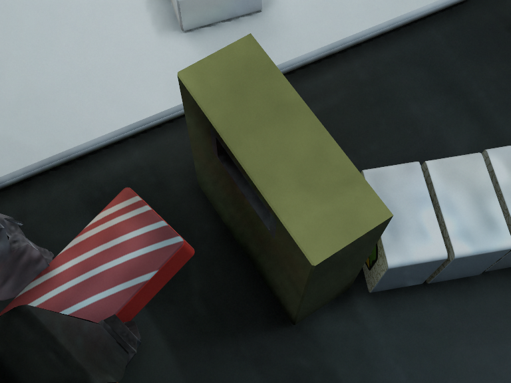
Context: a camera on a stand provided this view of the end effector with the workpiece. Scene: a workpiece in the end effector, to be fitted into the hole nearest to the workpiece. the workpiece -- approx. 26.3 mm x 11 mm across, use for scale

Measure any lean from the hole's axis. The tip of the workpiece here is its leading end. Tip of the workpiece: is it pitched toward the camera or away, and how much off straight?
Toward, 5°

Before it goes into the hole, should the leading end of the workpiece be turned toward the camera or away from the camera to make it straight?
away

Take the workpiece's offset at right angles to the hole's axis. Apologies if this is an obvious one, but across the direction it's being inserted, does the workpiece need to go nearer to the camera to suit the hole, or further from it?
nearer

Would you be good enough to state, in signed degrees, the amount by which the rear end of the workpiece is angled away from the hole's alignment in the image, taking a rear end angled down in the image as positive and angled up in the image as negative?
+15°

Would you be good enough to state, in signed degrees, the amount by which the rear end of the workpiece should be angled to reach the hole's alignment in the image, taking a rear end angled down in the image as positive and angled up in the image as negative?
-15°

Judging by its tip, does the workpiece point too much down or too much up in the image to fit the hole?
up

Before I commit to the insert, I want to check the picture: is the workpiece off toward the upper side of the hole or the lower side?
It's off toward the upper side in the picture.

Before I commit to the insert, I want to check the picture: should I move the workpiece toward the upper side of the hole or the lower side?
Move it toward the lower side in the picture.
